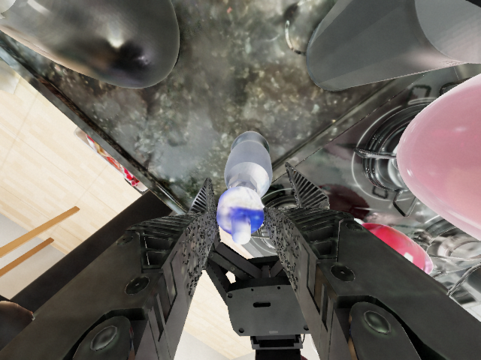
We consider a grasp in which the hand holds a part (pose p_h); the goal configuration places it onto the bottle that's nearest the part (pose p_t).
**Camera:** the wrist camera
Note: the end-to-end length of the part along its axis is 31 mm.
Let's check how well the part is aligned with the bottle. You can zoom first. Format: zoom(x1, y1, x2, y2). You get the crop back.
zoom(170, 150, 280, 260)
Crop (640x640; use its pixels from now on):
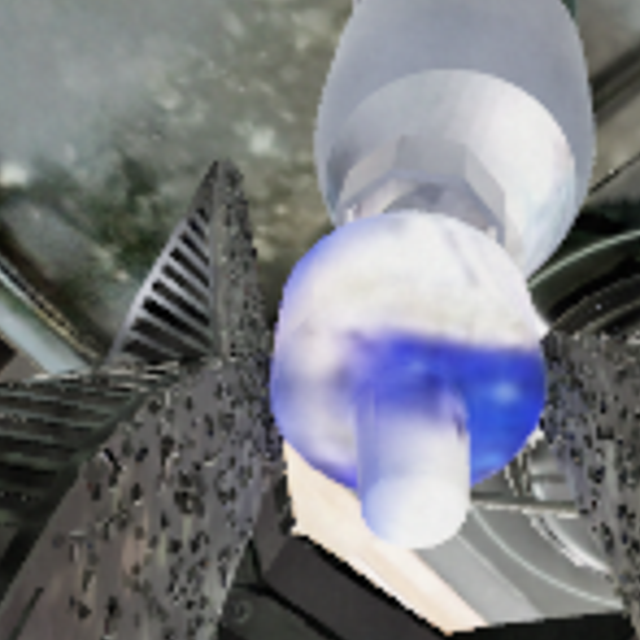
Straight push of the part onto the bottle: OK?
Not yet. Tilt the part's rear end 6 deg left, pivoting on its leading end. Then slide it straight on.
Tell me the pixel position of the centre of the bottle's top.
[418, 249]
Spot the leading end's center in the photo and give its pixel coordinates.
[405, 318]
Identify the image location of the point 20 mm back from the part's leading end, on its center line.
[410, 431]
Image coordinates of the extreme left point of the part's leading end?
[280, 308]
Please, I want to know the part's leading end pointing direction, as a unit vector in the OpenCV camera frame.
[-0.03, -0.43, 0.90]
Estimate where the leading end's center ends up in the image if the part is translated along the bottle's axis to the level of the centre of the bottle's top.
[415, 250]
